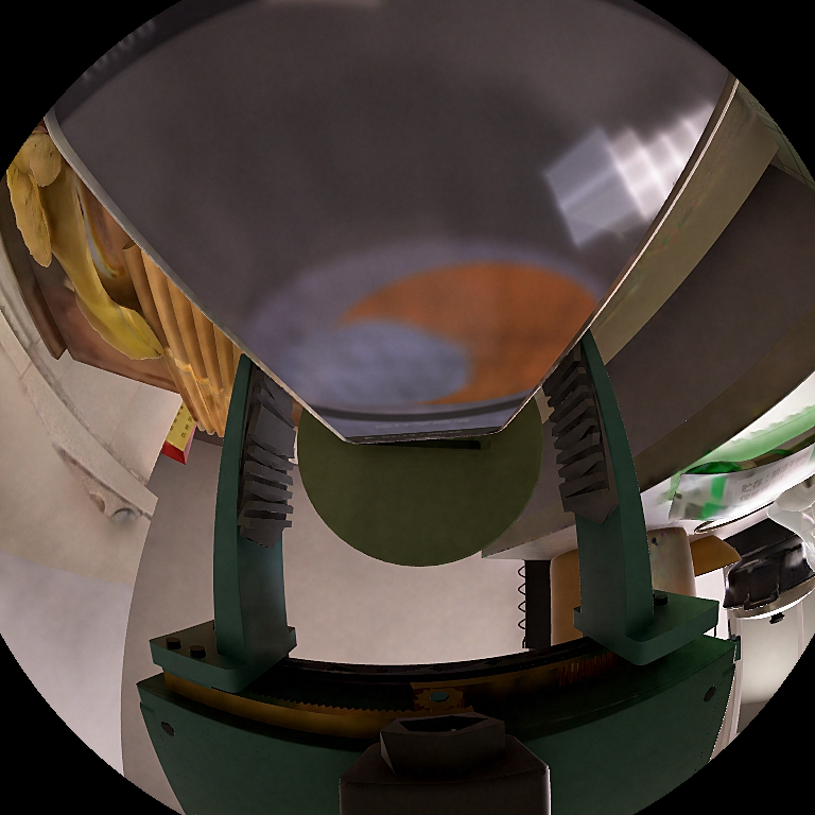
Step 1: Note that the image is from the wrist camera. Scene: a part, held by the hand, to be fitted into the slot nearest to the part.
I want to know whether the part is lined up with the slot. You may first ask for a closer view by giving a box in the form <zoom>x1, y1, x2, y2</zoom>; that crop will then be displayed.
<zoom>240, 100, 700, 560</zoom>
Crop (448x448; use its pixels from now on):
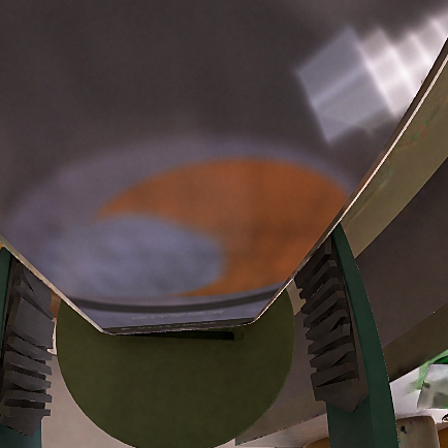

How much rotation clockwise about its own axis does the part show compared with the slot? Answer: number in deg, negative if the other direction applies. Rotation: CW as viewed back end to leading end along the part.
-7

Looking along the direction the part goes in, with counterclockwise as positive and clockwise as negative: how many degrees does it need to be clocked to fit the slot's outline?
-7°

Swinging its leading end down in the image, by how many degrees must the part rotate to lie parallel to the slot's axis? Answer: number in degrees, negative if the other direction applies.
-1

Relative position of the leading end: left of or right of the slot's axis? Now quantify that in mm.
2.6 mm right

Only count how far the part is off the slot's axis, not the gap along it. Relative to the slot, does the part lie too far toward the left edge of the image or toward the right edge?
It lies too far toward the right edge.

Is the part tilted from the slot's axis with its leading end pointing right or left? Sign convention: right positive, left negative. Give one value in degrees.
-1
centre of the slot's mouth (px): [173, 327]
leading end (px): [177, 321]
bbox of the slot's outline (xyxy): [104, 313, 244, 340]
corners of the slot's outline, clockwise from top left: [106, 313], [244, 319], [244, 340], [104, 334]
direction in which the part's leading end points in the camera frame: [0.06, 0.31, 0.95]
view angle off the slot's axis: 12 deg

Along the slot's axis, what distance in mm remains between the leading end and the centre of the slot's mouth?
Can't tell exactly when looking along the axis: roughly 1 to 19 mm. A side view would settle it.
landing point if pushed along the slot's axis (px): [178, 327]
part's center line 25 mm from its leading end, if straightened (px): [176, 308]
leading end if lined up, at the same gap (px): [172, 321]
